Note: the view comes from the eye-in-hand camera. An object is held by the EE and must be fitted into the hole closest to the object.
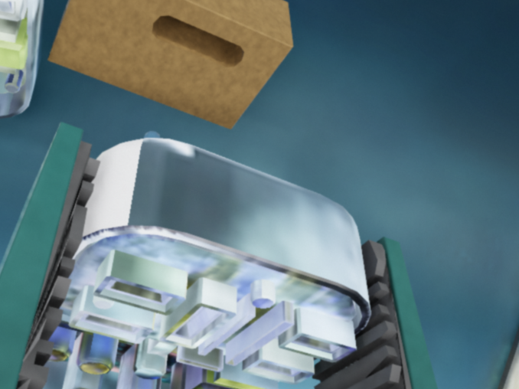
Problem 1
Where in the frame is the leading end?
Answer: (184, 145)

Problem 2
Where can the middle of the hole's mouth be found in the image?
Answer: (198, 42)

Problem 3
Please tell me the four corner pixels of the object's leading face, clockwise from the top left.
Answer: (150, 126), (224, 155), (216, 163), (143, 136)

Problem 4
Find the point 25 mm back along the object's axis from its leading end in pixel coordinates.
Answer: (177, 219)

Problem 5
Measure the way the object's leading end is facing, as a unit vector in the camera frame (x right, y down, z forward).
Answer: [0.04, -0.74, 0.67]

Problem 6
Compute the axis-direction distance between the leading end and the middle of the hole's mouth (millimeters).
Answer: 22.0

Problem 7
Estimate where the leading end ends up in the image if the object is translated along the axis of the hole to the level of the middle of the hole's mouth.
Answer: (188, 93)

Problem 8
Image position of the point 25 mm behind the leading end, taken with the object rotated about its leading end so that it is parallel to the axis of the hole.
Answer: (179, 218)

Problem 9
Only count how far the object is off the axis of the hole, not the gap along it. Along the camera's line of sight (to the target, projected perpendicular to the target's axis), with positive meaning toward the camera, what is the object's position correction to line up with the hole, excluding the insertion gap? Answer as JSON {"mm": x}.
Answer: {"mm": 19.1}

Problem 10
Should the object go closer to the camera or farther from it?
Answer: Closer

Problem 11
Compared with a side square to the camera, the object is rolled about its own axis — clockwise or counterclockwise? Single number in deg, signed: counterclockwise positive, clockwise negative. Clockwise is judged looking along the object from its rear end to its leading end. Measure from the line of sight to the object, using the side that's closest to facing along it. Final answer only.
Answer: -22

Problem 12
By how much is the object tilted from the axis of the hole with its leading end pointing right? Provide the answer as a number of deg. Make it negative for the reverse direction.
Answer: 1

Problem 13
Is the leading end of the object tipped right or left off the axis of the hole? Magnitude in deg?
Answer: 1° right
